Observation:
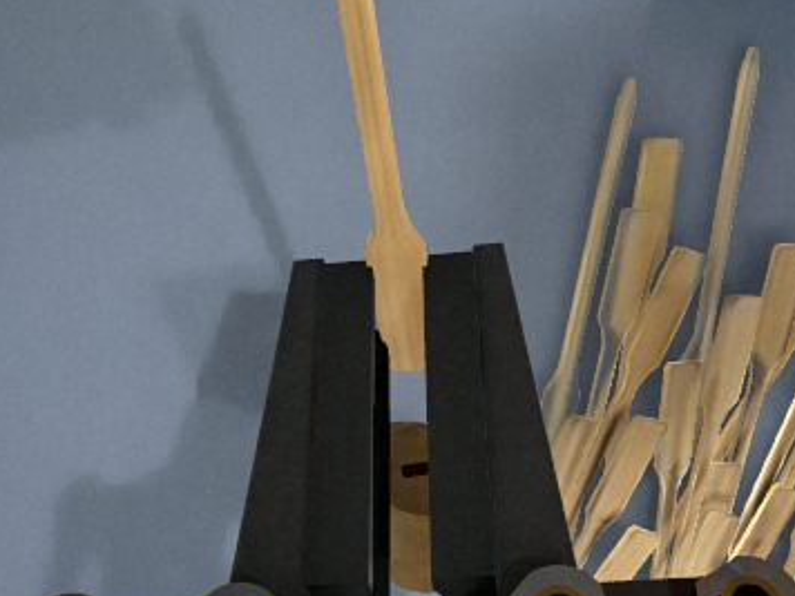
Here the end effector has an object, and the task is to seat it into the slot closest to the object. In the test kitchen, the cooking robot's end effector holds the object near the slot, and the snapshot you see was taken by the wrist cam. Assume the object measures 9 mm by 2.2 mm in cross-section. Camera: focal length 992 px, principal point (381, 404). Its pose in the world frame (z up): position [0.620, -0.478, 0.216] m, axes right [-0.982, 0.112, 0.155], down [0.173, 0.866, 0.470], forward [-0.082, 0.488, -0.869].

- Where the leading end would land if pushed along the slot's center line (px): (414, 468)
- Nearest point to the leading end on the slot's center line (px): (428, 364)
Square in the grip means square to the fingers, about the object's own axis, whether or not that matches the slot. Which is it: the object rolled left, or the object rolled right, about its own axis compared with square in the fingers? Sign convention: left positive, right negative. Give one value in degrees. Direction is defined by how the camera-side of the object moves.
7
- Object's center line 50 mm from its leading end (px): (375, 125)
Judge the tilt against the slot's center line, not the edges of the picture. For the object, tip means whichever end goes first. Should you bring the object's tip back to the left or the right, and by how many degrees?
The left, 6°
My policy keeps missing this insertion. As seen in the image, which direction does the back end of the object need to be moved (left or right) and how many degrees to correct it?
Right, 6 degrees
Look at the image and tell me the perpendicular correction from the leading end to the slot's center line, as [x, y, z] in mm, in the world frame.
[-2.4, 0.2, 0.2]
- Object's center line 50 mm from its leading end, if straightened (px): (414, 107)
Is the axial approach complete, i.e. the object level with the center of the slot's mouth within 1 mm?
No
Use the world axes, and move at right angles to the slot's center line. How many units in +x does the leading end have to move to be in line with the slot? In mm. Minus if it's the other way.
-2.4
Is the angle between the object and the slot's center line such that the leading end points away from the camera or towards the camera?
Away
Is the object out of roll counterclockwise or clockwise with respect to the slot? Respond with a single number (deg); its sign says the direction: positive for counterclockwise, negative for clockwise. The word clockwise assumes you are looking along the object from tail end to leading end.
-17
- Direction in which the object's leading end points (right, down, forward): [0.13, 0.59, 0.80]
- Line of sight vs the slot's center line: 37°
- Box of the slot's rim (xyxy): [399, 457, 454, 478]
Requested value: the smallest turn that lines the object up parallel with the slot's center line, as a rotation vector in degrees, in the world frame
[3, -2, -6]
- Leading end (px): (414, 365)
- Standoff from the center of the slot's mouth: 29.3 mm
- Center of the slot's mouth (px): (426, 467)
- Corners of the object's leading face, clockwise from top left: (388, 360), (441, 360), (440, 371), (387, 370)
